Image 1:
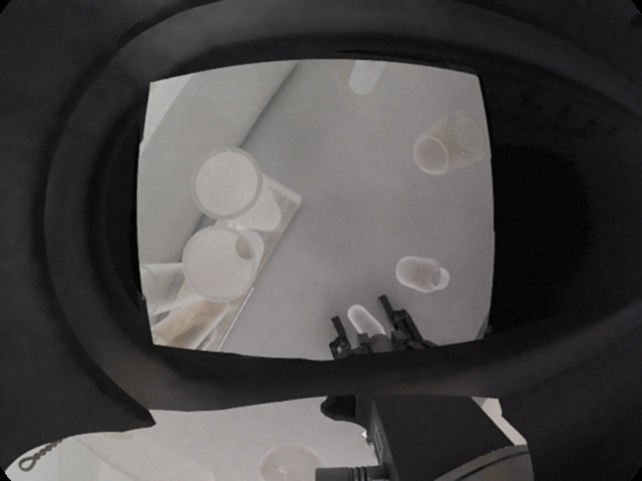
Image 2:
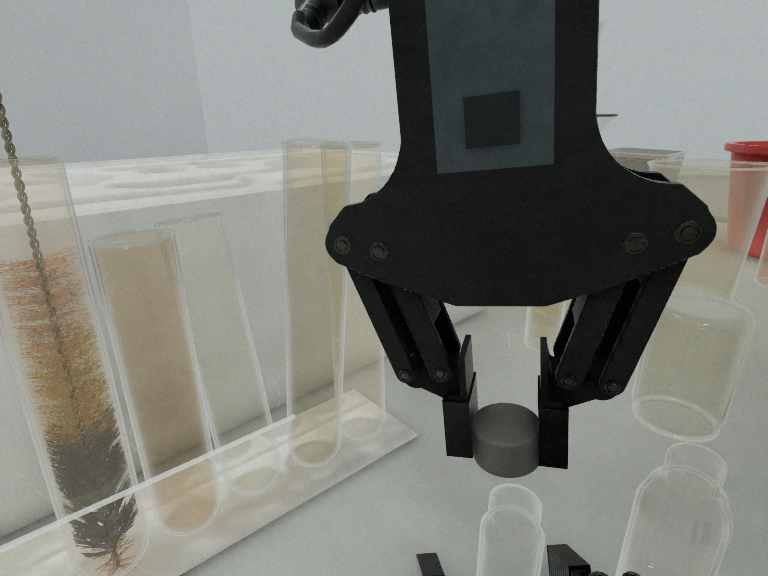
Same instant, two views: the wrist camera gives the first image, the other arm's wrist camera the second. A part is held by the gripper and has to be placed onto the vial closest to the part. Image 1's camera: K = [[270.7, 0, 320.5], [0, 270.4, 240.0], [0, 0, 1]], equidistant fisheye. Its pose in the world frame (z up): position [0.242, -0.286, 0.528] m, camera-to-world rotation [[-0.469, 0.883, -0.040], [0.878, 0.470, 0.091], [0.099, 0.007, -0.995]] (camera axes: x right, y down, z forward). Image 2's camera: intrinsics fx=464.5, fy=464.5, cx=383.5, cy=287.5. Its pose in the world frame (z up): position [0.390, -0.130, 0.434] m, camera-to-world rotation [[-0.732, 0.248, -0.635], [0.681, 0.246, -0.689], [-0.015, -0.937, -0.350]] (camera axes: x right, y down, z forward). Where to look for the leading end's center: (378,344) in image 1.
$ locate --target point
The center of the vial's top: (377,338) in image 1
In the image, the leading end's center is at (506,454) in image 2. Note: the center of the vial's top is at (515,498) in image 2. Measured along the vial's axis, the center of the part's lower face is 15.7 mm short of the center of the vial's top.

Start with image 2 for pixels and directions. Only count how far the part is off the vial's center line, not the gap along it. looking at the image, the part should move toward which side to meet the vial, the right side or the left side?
the right side

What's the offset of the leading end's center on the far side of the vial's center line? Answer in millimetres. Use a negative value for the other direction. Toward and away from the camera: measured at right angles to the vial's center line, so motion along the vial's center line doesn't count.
0.6

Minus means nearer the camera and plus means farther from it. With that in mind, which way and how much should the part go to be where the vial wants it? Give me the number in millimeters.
-0.6 mm

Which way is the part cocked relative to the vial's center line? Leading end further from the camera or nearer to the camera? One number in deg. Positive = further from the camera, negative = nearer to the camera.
2.8

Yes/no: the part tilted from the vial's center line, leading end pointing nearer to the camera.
No

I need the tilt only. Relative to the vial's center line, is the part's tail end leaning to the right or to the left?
Left

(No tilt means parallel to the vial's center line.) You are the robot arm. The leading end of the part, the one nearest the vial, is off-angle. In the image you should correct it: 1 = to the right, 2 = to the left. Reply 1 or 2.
2
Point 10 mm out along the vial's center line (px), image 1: (381,342)
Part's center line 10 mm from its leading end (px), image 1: (381,350)
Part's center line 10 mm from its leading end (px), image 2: (506,427)
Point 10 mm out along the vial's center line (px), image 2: (518,473)
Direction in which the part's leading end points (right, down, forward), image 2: [0.12, 0.92, 0.36]
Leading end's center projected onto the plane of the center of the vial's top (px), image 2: (502,494)
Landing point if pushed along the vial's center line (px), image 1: (373,338)
